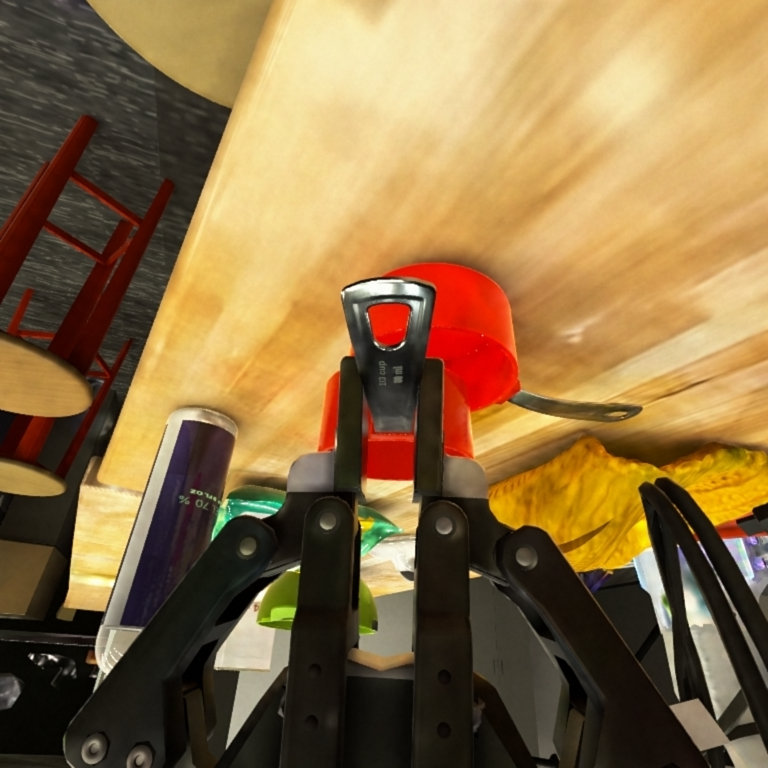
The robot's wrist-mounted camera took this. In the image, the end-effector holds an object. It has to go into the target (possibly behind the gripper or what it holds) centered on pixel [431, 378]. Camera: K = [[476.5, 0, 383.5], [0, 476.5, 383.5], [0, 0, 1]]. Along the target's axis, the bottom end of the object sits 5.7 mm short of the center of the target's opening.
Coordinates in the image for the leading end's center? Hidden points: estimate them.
(396, 388)
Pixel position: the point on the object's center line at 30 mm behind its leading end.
(394, 457)
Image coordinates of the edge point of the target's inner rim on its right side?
(512, 381)
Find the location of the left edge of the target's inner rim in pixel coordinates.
(351, 376)
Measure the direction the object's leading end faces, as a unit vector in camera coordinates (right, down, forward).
[0.03, -0.91, 0.41]
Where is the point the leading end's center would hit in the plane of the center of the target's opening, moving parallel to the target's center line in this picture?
(396, 377)
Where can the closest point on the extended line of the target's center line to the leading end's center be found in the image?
(431, 390)
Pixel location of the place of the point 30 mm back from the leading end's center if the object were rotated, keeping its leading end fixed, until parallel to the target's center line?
(392, 454)
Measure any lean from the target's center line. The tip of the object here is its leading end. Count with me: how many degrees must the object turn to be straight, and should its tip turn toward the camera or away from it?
6.7 degrees, away from the camera.
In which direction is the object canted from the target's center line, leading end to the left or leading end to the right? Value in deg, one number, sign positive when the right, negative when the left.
-1.2
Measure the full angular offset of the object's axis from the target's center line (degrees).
6.8 deg
